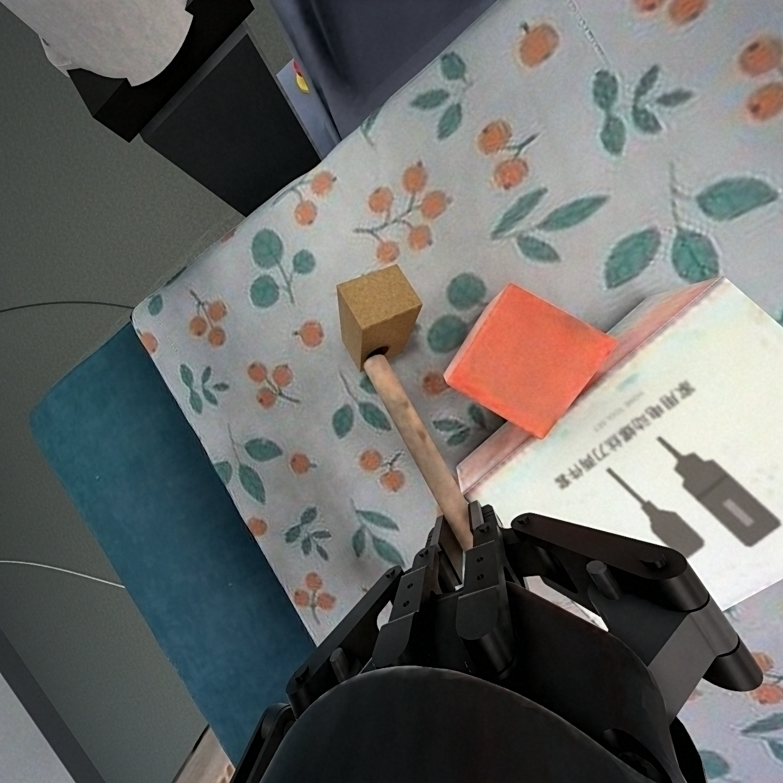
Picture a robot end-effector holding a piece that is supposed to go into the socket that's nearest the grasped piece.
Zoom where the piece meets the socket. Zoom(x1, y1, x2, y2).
zoom(310, 310, 450, 450)
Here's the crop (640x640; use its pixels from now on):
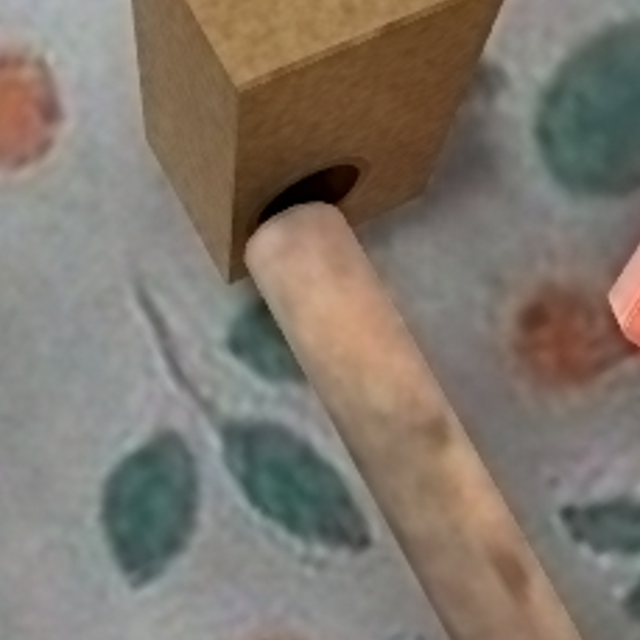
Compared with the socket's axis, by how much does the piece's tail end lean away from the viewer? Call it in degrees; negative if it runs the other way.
3
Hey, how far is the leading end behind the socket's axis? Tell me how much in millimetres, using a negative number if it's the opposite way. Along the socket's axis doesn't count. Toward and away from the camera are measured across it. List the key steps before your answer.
Leading end at (281, 217), socket at (309, 199)
Gap along the axis ≈ 3.4 mm
Pushed straight in, it lands at (271, 199)
Its miss has a component of 18.7 px toward the viewer
Scale that way ≈ 2.24 px/mm
Offset = 18.7 / 2.24 = 8.3 mm
So: -8.3
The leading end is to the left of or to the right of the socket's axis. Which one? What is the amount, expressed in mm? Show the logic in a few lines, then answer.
Leading end at (281, 217), socket at (309, 199)
Gap along the axis ≈ 3.4 mm
Pushed straight in, it lands at (271, 199)
Its miss has a component of 32.6 px to the left
Scale that way ≈ 6.31 px/mm
Offset = 32.6 / 6.31 = 5.2 mm
So: 5.2 mm left
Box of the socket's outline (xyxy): [257, 164, 359, 232]
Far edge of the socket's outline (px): (317, 216)
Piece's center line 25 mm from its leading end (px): (359, 357)
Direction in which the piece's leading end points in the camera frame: [-0.48, -0.87, 0.15]
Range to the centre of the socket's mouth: 18.4 cm
